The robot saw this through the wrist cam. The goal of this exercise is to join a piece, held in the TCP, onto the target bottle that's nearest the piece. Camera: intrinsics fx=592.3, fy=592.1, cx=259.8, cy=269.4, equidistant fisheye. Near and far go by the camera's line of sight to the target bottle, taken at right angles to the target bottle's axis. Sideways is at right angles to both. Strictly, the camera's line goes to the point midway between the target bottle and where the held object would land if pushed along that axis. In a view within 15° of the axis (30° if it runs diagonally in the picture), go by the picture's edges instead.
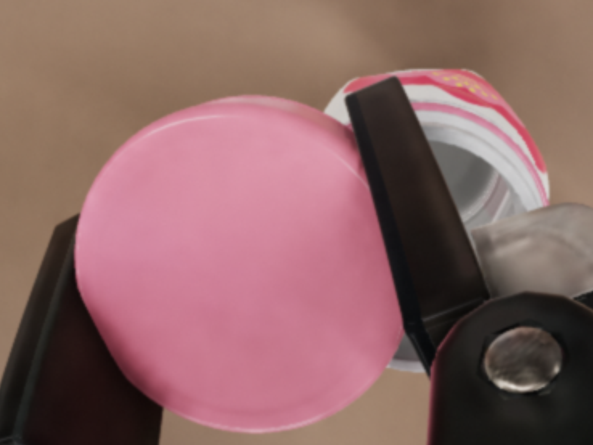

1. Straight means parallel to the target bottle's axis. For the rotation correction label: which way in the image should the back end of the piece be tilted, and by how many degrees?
Left, 4.5°

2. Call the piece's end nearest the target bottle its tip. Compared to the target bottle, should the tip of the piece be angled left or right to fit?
Right.

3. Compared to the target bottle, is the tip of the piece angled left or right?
Left.

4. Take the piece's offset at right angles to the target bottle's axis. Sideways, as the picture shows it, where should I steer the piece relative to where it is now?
Further right
